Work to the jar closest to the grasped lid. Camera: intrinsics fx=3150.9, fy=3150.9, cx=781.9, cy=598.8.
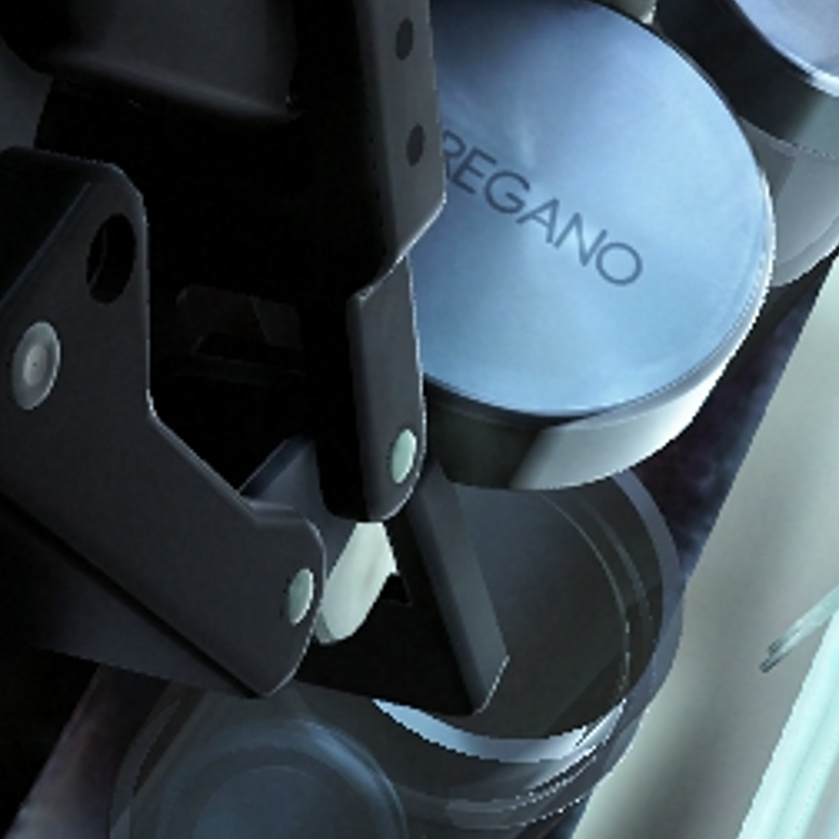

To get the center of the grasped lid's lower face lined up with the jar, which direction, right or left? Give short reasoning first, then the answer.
Bottom at (492,268), jar at (500,575)
Gap along the axis ≈ 33.9 mm
Pushed straight on, it lands at (387,427)
Its miss has a component of 120.5 px left
Scale that way ≈ 10.01 px/mm
Offset = 120.5 / 10.01 = 12.0 mm
Answer: right
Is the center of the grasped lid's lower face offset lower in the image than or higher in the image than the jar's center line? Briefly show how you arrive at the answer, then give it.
Bottom at (492,268), jar at (500,575)
Gap along the axis ≈ 33.9 mm
Pushed straight on, it lands at (387,427)
Its miss has a component of 128.3 px up in the image
Scale that way ≈ 9.28 px/mm
Offset = 128.3 / 9.28 = 13.8 mm
Answer: higher
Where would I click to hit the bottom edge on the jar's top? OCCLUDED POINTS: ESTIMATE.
(493,761)
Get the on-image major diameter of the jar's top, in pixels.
396 px
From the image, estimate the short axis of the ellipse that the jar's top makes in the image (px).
342 px
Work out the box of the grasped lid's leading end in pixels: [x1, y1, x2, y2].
[240, 56, 732, 493]
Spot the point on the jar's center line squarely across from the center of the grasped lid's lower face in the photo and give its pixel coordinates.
(617,430)
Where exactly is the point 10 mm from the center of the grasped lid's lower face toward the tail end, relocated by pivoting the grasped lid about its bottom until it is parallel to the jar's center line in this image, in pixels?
(528,214)
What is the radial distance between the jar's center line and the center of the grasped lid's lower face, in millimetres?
18.3 mm
